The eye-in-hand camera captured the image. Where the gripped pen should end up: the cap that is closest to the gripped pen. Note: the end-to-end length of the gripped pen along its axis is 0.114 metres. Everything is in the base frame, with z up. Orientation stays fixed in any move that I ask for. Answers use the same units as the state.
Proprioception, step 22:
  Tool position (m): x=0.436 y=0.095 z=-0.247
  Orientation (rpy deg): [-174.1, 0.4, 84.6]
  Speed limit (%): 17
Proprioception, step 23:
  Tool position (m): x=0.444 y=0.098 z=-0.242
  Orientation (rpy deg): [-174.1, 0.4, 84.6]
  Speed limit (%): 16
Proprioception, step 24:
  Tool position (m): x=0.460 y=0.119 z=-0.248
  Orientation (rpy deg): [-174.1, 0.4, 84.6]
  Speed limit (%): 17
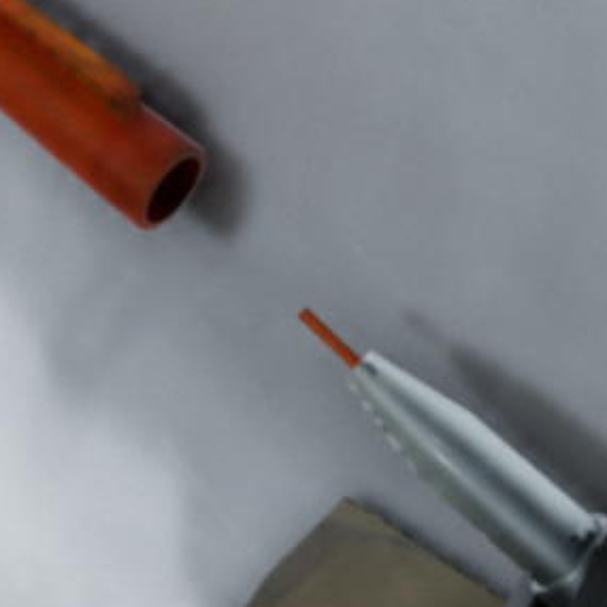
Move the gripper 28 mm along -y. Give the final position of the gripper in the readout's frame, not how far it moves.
x=0.460 y=0.091 z=-0.248
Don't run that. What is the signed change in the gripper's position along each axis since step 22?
x=0.024 y=0.024 z=-0.001
